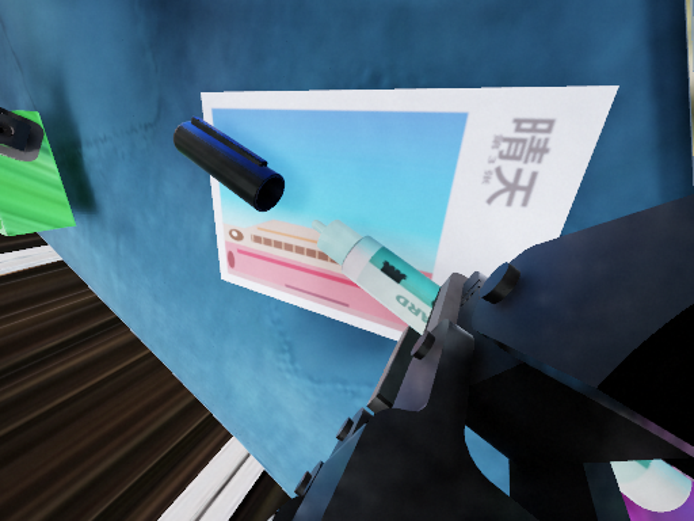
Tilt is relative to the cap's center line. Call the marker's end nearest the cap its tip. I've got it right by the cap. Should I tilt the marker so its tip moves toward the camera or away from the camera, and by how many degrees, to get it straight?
Tip toward the camera, 2°

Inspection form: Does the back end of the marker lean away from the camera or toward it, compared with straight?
The back end leans 2° toward the camera.

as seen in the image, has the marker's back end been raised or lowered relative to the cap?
it's been lowered.

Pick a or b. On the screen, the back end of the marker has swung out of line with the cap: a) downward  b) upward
a

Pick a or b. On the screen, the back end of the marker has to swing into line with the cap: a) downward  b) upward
b
